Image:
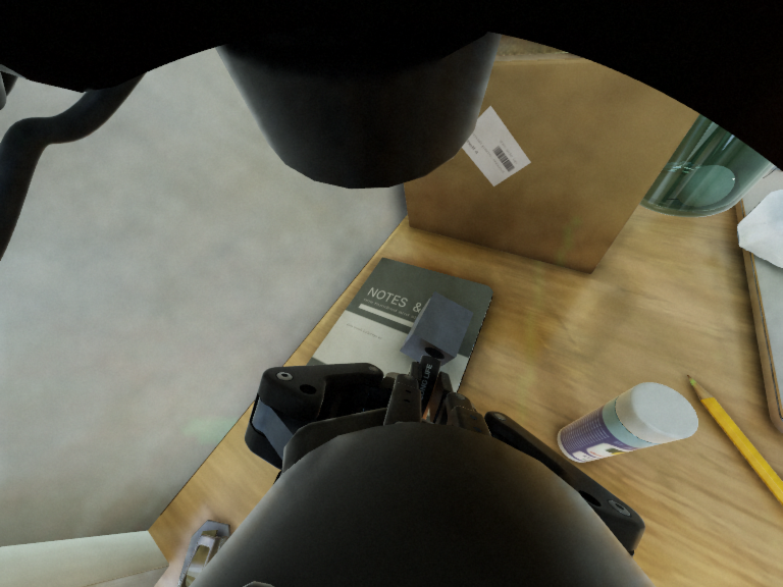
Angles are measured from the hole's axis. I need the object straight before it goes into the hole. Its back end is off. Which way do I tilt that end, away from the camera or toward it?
Toward the camera.
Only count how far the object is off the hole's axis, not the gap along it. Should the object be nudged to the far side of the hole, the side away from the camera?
Yes
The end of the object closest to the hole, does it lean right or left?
It leans left.
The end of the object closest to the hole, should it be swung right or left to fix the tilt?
It should be swung right.
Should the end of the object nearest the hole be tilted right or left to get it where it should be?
right
